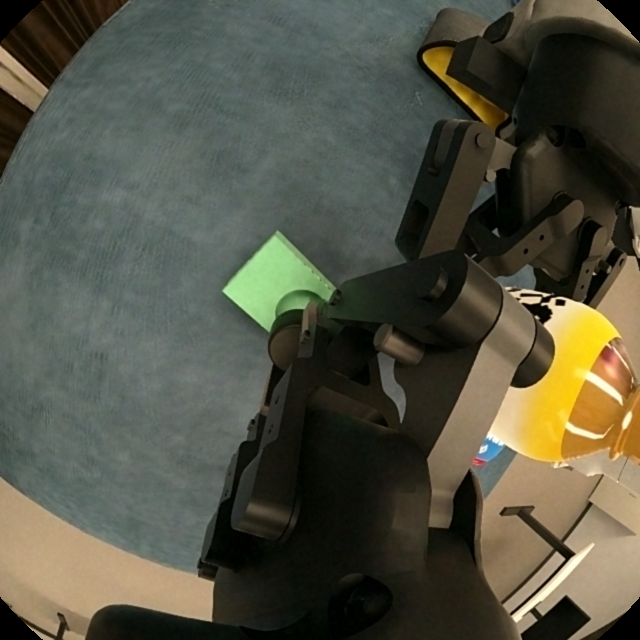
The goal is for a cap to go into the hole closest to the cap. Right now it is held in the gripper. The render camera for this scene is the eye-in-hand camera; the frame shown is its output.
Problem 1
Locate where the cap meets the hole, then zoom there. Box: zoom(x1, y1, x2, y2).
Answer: zoom(250, 250, 370, 370)
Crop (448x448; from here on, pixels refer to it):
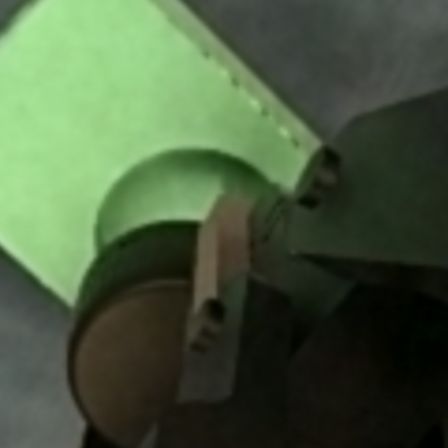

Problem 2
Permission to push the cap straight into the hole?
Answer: Not yet. Shift the cap 0.21 cm right and 0.16 cm toward the camera. Then push it straight in.
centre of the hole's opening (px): (192, 241)
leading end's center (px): (179, 313)
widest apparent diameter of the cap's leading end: 208 px
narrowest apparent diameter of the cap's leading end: 182 px
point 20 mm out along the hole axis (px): (194, 300)
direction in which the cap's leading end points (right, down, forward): [-0.05, -0.43, 0.90]
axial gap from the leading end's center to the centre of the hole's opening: 2.09 cm
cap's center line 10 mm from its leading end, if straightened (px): (179, 350)
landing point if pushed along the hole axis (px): (179, 250)
